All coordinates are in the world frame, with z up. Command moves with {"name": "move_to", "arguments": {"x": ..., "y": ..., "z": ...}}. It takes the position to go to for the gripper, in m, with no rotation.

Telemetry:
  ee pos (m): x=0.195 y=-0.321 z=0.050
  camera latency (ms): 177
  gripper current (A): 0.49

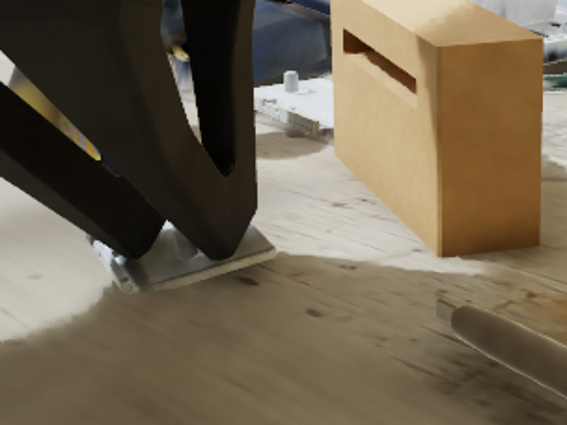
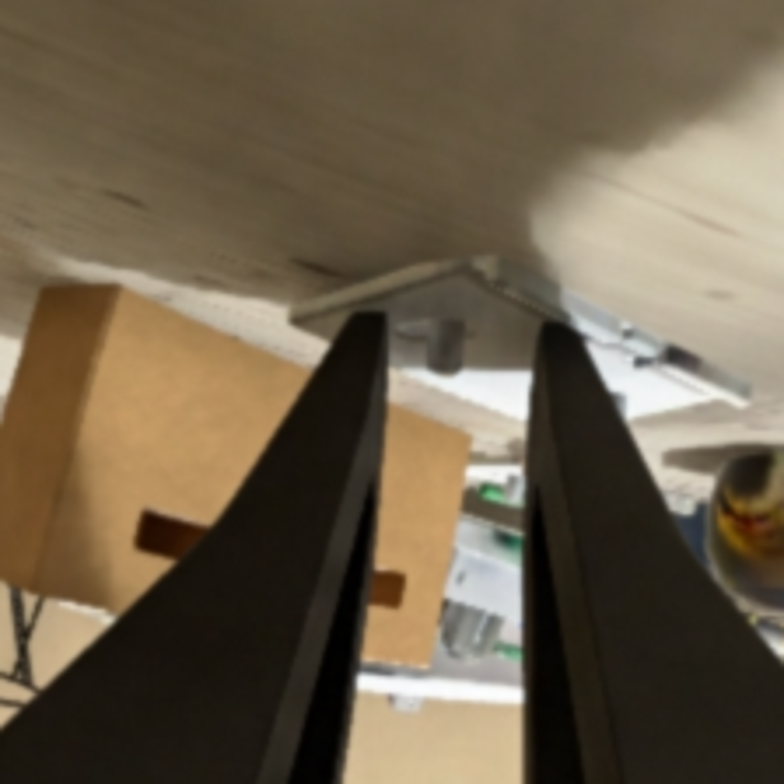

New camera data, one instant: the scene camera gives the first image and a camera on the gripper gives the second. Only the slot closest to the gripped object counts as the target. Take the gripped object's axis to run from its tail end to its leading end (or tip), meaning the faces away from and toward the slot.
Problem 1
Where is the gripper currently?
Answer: x=0.195 y=-0.321 z=0.050
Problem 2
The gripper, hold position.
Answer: {"name": "move_to", "arguments": {"x": 0.195, "y": -0.321, "z": 0.050}}
